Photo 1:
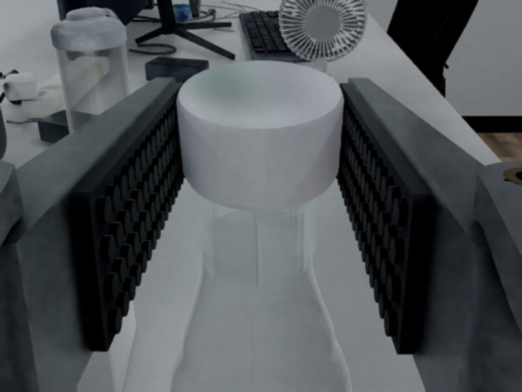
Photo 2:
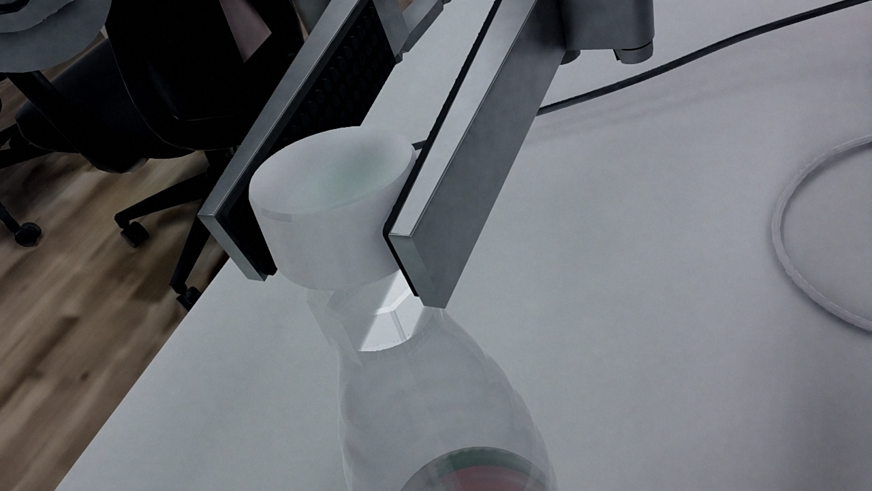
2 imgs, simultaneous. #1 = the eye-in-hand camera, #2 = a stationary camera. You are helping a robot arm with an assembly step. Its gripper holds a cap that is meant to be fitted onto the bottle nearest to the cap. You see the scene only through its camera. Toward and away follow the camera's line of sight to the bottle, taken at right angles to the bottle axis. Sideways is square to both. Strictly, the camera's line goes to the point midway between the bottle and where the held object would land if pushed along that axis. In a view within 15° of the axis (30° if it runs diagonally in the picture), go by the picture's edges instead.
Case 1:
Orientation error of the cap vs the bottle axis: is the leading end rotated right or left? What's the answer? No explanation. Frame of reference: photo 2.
left
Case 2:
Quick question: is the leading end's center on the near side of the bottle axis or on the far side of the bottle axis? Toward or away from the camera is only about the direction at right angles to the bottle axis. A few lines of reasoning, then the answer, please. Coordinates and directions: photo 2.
Photo 2: leading end at (354, 242), bottle at (367, 269)
Photo 1: leading end at (260, 170), bottle at (253, 193)
Let g be the gap along the axis, d the offset away from photo 2's camera, and s the offset to the right in photo 2
s ≈ -0.1 mm
In photo 2 it looks 6.3 mm out along the axis: 0.74 g + 0.67 d = 6.3
In photo 1 it looks 5.0 mm out along the axis: 0.9 g - 0.34 d - 0.29 s = 5.0
Solving: g = 6.4 mm, d = 2.3 mm
So: far side
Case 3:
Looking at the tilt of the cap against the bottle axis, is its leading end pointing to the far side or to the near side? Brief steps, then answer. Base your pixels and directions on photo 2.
If it were straight, the cap would be seen about 50° from end-on
It's seen about 56° from end-on
Its back end leans 56 - 50 = 6° to the far side, so its leading end points to the near side
So: near side
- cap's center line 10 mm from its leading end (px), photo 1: (260, 129)
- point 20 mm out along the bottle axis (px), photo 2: (336, 199)
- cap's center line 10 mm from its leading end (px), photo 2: (341, 202)
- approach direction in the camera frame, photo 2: [0.23, 0.70, 0.67]
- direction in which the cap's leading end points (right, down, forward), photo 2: [0.19, 0.79, 0.58]
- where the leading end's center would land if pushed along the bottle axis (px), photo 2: (363, 263)
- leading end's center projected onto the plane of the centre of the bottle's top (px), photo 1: (261, 197)
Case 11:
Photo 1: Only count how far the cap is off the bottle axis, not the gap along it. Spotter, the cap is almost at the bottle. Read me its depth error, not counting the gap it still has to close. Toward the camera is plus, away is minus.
+1.7 mm
